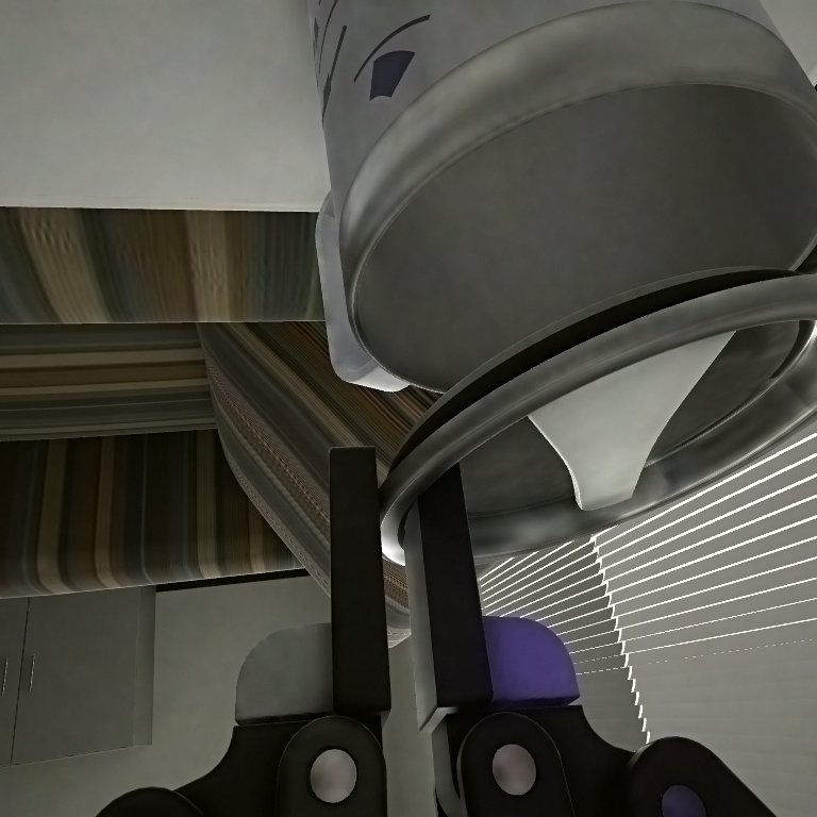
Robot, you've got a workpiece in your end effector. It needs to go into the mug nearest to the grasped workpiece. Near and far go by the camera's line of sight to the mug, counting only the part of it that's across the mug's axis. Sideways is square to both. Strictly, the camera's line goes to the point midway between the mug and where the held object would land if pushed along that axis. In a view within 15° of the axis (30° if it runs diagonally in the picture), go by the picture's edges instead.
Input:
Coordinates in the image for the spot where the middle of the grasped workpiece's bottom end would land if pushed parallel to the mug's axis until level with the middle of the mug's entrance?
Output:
(563, 314)
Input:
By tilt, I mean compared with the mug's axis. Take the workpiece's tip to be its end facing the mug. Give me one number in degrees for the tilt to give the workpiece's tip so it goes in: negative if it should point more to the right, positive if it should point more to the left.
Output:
-9°
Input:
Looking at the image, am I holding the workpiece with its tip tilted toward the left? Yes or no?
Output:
Yes
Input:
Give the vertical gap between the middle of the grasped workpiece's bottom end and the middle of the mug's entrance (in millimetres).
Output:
23.1 mm
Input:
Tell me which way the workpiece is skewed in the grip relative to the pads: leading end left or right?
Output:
left
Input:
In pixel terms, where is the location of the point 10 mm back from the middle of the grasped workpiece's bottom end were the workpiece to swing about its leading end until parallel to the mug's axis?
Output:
(610, 467)
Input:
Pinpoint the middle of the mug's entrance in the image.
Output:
(582, 288)
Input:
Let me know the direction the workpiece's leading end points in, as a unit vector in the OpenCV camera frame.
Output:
[-0.30, -0.84, 0.46]
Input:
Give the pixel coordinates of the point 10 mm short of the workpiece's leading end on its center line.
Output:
(619, 464)
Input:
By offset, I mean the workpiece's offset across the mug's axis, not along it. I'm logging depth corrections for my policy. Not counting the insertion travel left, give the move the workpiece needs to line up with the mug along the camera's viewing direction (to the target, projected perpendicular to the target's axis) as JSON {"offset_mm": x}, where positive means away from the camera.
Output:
{"offset_mm": -6.8}
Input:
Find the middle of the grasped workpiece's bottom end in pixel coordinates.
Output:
(594, 417)
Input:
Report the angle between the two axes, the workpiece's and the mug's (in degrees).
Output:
9°
